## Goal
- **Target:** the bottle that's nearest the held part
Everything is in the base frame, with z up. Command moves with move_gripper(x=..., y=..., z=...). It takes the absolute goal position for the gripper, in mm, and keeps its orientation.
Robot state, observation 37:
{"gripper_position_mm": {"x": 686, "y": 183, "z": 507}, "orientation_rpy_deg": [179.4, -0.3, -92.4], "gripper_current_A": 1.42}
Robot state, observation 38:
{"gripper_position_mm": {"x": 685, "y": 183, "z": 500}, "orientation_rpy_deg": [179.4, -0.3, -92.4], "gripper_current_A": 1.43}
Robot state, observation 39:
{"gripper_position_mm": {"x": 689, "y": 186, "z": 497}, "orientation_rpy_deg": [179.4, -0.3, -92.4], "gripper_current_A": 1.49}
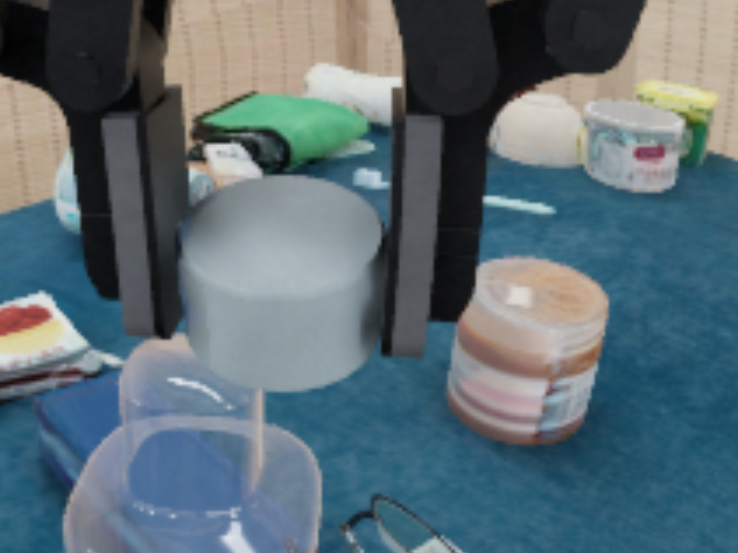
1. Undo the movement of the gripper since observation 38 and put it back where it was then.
move_gripper(x=685, y=183, z=500)
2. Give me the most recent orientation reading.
[179.4, -0.3, -92.4]
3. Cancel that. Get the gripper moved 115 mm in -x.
move_gripper(x=574, y=186, z=497)
